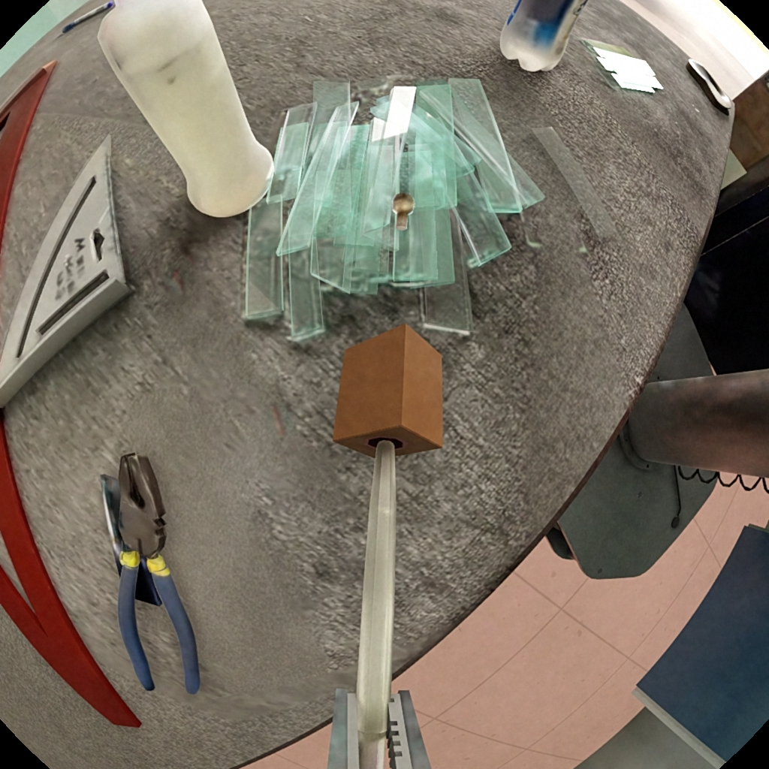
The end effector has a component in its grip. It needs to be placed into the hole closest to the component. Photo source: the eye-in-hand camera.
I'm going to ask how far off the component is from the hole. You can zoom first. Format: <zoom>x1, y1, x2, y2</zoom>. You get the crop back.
<zoom>320, 400, 460, 540</zoom>
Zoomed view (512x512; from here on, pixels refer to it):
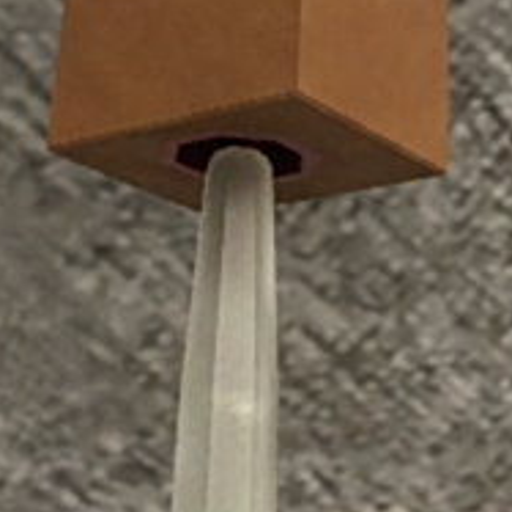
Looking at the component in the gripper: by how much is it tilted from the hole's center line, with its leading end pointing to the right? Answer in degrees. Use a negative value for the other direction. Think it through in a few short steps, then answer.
Leading end at (239, 159)
30 mm back along its center line: (227, 419)
If it were straight, that would be at (221, 429)
The difference has a component of 5.1 px to the right
At about 9.8 px/mm, that's 5.1 / 9.8 = 0.5 mm
Its rear end leans asin(0.5 / 30) = 1° that way, so its leading end points to the left
Answer: -1
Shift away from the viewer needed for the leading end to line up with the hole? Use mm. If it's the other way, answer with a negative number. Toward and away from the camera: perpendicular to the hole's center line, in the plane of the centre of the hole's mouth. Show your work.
Leading end at (239, 159), hole at (240, 159)
Gap along the axis ≈ 1.7 mm
Pushed straight in, it lands at (240, 145)
Its miss has a component of 13.9 px toward the viewer
Scale that way ≈ 2.86 px/mm
Offset = 13.9 / 2.86 = 4.9 mm
Answer: +4.9
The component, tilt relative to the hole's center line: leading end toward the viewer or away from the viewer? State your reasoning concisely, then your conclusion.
If it were straight, the component would be seen about 71° from end-on
It's seen about 61° from end-on
Its rear end leans 71 - 61 = 10° toward the viewer, so its leading end points away from the viewer
Answer: Away
